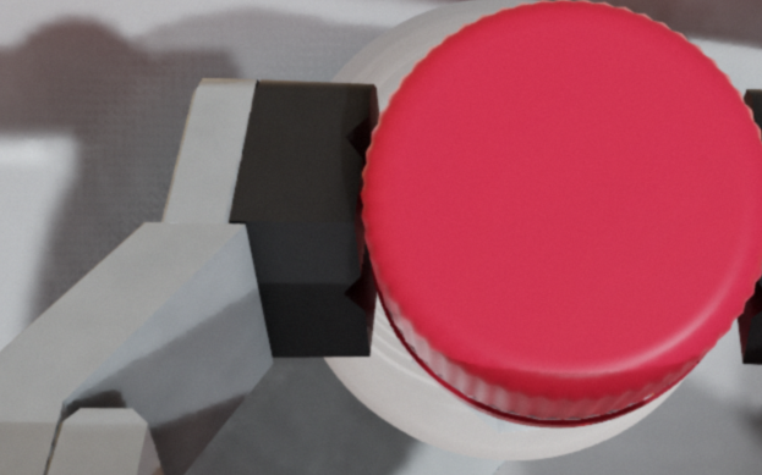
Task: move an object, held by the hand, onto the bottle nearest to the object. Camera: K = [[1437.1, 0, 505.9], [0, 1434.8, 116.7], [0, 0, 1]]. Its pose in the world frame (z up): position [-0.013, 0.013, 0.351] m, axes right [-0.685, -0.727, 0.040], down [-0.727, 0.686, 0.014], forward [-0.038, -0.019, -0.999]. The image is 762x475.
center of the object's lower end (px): (554, 242)
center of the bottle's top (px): (542, 293)
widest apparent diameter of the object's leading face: 365 px
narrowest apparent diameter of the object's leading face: 355 px
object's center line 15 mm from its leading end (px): (564, 205)
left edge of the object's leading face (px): (372, 244)
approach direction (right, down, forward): [-0.04, -0.01, 1.00]
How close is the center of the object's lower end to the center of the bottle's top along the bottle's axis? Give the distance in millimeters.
Unclear when looking along the axis: probably 1 to 15 mm. A look from the side would settle it.
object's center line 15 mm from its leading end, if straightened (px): (568, 262)
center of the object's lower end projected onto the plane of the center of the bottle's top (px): (550, 238)
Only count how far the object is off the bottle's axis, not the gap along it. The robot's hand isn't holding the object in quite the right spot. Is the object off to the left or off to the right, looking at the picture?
It's off to the right.
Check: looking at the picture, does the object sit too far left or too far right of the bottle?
Too far right
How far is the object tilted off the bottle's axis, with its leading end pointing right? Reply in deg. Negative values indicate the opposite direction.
1
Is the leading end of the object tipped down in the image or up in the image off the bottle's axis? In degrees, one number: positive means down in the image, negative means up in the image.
17
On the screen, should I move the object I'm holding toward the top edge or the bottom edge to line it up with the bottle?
bottom
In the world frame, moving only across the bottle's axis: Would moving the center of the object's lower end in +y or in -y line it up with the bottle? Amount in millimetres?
4.0 mm +y
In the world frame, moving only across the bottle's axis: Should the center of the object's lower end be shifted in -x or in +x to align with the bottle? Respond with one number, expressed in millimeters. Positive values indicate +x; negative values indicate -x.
-3.1
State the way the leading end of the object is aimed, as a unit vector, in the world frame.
[-0.22, 0.19, -0.96]
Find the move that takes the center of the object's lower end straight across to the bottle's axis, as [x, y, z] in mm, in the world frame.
[-3.1, 4.0, 0.0]
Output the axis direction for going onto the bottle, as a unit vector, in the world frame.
[0.00, 0.00, -1.00]
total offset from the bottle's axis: 5.0 mm
